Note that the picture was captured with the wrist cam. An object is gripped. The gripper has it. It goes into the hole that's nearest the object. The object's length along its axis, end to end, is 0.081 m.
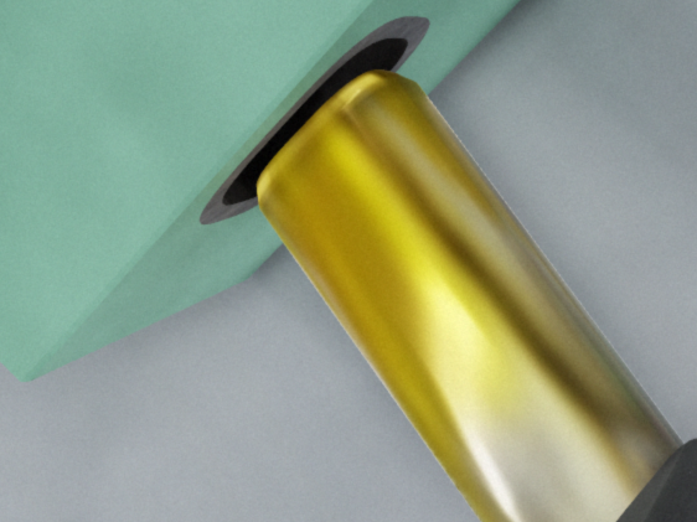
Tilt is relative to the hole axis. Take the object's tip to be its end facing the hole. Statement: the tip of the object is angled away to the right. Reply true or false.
true
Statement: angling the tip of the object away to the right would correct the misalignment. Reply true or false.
false
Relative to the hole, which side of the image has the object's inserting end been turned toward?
Right
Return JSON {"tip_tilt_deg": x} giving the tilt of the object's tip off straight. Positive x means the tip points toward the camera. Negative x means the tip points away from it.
{"tip_tilt_deg": -12}
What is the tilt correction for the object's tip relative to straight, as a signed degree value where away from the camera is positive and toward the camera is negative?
-12°
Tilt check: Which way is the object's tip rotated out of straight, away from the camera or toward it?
The tip is rotated 12° away from the camera.
